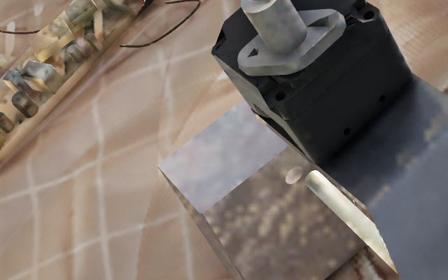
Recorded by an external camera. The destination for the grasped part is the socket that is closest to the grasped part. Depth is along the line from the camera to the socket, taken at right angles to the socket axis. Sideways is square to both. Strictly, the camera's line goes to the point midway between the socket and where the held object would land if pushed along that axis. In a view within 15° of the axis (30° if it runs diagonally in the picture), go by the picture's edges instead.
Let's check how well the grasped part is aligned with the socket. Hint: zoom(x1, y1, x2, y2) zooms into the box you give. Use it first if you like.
zoom(250, 130, 350, 230)
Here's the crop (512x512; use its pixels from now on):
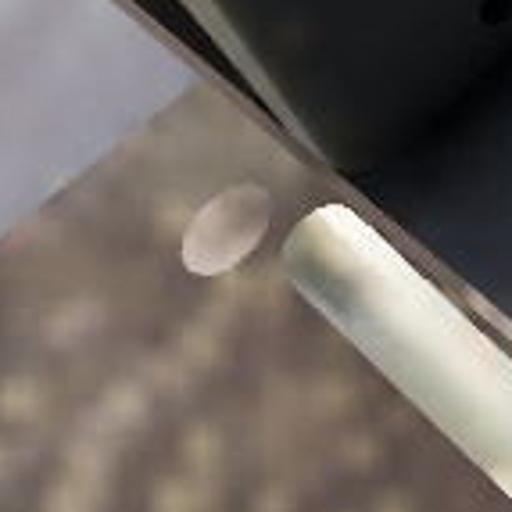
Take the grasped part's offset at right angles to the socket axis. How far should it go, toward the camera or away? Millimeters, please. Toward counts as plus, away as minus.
+4.1 mm
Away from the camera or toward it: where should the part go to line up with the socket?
Toward it
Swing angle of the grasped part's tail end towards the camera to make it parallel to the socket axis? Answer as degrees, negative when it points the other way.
-2
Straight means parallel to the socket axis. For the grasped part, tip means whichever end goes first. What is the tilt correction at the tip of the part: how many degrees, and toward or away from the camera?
2° toward the camera
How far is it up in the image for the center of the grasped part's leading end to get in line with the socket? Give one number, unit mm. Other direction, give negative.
-3.3
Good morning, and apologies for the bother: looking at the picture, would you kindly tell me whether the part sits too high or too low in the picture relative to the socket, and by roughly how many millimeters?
Too high, by 3.3 mm
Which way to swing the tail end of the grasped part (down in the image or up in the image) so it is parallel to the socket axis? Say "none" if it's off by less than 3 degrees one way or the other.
none
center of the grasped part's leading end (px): (317, 244)
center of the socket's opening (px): (227, 229)
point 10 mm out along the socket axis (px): (315, 312)
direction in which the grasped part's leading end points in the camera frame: [-0.52, -0.48, 0.71]
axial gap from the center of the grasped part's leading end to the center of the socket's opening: 3.2 mm
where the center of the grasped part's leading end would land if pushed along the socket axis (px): (289, 218)
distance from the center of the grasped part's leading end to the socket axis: 5.2 mm
